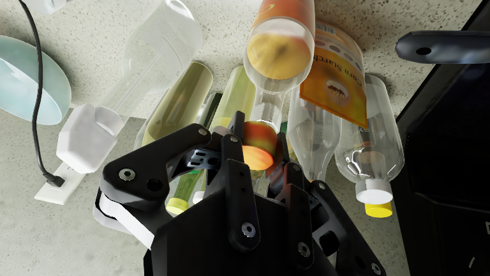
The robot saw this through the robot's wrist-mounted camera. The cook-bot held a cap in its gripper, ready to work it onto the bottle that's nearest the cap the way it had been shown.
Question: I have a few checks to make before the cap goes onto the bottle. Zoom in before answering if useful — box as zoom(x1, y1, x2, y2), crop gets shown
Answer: zoom(200, 80, 300, 180)
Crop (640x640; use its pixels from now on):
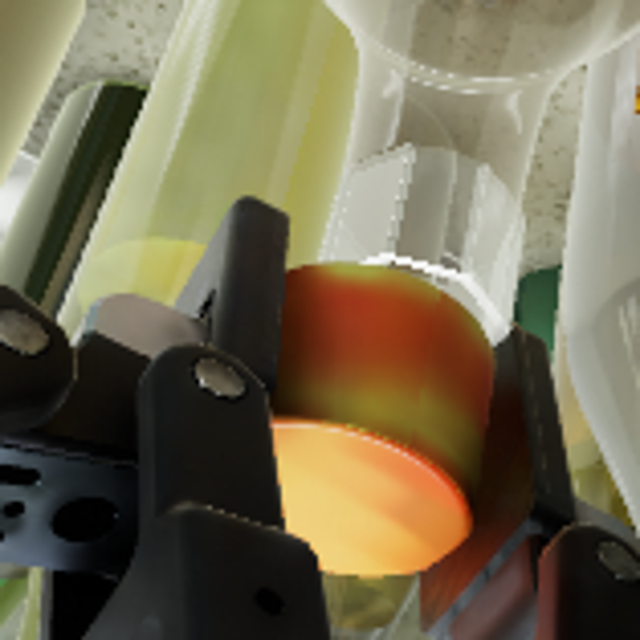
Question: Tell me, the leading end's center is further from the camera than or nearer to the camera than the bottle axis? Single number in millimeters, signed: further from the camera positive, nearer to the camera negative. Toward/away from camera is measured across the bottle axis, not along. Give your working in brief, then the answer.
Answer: Leading end at [366, 344], bottle at [403, 326]
Gap along the axis ≈ 5.4 mm
Pushed straight on, it lands at [374, 310]
Its miss has a component of 9.4 px nearer to the camera
Scale that way ≈ 5.39 px/mm
Offset = 9.4 / 5.39 = 1.7 mm
=> -1.7
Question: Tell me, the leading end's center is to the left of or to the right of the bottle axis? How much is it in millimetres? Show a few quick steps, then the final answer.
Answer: Leading end at [366, 344], bottle at [403, 326]
Gap along the axis ≈ 5.4 mm
Pushed straight on, it lands at [374, 310]
Its miss has a component of 31.9 px to the left
Scale that way ≈ 8.28 px/mm
Offset = 31.9 / 8.28 = 3.9 mm
=> Left, 3.9 mm
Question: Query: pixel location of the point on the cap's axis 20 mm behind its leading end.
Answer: [333, 485]
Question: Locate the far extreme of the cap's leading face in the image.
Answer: [352, 416]
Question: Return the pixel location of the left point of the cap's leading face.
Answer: [241, 316]
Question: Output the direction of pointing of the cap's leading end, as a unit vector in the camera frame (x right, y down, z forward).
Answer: [0.22, -0.78, 0.58]
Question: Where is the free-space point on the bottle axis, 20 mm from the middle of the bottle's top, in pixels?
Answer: [376, 459]
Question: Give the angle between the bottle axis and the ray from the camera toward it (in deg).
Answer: 50°
